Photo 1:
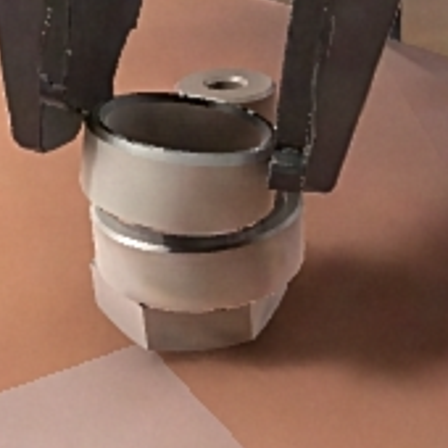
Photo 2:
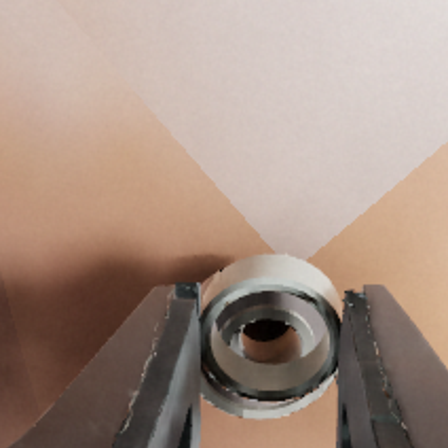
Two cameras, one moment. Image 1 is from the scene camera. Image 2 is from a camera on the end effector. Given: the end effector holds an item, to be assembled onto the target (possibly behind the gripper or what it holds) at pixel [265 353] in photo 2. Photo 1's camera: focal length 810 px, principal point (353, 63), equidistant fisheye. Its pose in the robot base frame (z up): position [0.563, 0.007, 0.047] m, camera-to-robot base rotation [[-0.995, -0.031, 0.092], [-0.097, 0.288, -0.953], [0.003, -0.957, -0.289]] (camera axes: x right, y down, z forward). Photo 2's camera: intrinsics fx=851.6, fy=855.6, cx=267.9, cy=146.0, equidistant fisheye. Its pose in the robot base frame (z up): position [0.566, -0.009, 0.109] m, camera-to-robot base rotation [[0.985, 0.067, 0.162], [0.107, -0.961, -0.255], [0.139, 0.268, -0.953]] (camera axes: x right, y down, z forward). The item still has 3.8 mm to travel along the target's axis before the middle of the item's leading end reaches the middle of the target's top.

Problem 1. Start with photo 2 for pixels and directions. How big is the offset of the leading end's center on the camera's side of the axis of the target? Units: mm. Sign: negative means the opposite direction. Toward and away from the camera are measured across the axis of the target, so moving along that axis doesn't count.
7.4

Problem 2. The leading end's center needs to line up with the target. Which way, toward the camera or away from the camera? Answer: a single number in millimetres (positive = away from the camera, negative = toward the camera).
7.4

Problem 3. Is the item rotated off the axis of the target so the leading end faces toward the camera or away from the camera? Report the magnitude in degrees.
toward, 1°

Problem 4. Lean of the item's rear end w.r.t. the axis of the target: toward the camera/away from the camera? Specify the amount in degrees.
away, 1°

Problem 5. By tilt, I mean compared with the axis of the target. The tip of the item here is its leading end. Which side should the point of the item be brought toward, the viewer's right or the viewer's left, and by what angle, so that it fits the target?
The viewer's left, 10°
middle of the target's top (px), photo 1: (196, 194)
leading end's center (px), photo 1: (176, 194)
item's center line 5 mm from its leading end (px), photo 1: (182, 142)
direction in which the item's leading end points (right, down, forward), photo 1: [-0.17, 0.96, 0.22]
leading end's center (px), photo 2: (271, 315)
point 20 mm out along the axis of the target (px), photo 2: (290, 440)
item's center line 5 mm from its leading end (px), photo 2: (270, 336)
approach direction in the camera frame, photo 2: [-0.14, -0.27, 0.95]
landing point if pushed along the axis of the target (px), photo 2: (267, 301)
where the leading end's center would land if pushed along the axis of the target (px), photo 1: (180, 230)

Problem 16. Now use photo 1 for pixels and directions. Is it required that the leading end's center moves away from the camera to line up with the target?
yes

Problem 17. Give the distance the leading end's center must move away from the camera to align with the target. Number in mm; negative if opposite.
7.4
